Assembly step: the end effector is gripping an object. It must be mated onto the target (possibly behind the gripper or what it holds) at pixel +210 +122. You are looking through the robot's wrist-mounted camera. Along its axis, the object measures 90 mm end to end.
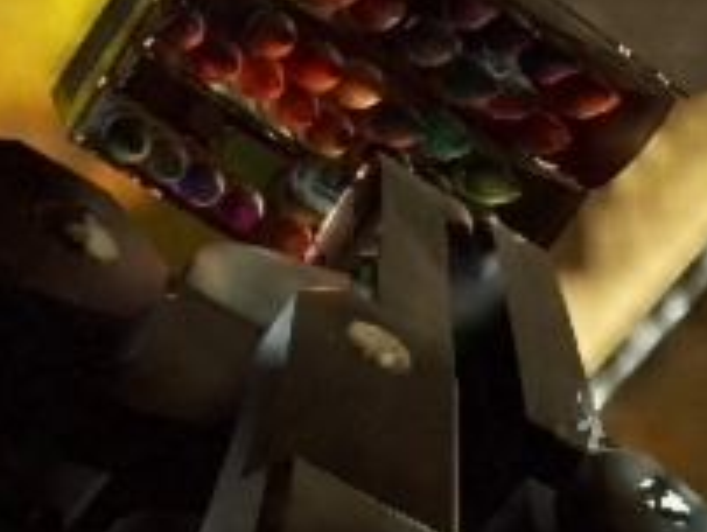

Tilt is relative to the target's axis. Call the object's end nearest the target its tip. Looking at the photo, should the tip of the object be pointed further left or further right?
It should be pointed further left.
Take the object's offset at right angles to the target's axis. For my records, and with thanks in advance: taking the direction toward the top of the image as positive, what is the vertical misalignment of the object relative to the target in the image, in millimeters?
+1.9 mm
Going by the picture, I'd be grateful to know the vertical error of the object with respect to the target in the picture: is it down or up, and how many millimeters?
Up, 1.9 mm
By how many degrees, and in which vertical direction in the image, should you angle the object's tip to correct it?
5° up
